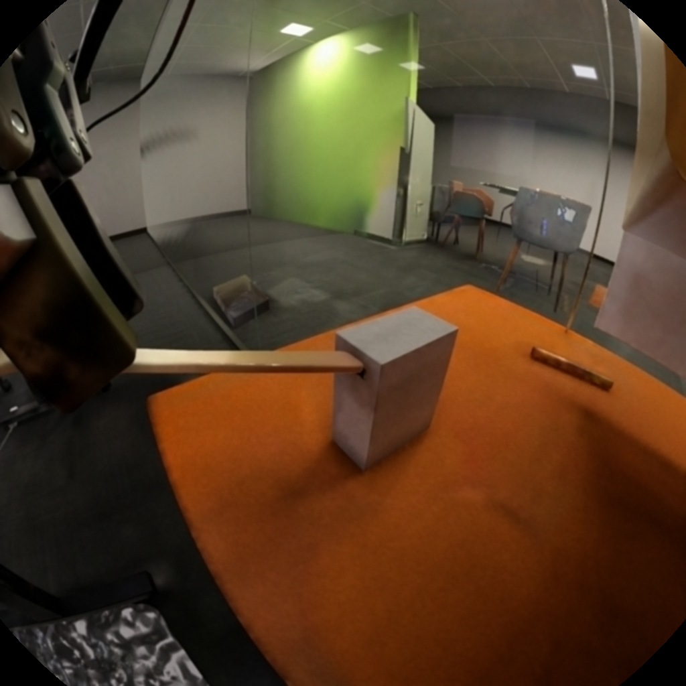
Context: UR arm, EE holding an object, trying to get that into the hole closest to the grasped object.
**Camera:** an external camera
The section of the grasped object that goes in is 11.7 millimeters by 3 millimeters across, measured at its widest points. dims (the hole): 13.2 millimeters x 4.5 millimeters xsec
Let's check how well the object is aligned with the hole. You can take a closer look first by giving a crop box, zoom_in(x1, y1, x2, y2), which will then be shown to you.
zoom_in(270, 280, 440, 450)
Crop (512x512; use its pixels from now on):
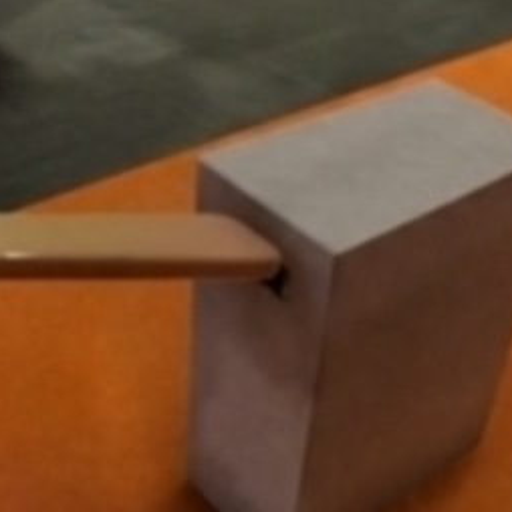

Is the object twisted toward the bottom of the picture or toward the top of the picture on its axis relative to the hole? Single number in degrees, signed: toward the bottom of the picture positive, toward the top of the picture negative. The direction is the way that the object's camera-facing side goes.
0

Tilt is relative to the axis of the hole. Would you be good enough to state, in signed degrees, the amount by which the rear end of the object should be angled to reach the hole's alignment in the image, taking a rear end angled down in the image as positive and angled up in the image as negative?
+15°

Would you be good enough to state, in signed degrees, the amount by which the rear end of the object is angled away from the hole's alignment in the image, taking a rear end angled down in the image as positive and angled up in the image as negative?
-15°

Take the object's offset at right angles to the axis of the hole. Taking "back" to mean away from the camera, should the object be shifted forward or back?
back

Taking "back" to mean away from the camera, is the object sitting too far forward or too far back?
too far forward

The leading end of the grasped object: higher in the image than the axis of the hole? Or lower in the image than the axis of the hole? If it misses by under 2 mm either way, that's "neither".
neither

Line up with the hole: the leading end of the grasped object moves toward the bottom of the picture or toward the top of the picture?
Down

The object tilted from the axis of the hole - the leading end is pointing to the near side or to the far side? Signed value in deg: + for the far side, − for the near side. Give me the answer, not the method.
16

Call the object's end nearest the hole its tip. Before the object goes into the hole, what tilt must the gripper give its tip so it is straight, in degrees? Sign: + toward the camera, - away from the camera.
+16°

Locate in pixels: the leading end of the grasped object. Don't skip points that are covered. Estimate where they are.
(256, 245)

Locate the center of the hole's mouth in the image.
(249, 258)

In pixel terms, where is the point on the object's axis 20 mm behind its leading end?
(128, 246)

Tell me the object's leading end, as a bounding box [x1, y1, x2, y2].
[224, 214, 290, 278]

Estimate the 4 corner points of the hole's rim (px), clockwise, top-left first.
(219, 220), (285, 270), (282, 298), (217, 248)

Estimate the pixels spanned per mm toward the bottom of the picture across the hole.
7.8

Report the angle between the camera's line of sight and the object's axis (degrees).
43

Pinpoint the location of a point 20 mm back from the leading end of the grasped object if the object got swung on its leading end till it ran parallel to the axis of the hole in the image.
(117, 303)

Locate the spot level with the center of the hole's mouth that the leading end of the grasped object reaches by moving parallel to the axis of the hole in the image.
(269, 240)

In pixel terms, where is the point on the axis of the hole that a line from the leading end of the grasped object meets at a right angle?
(237, 263)
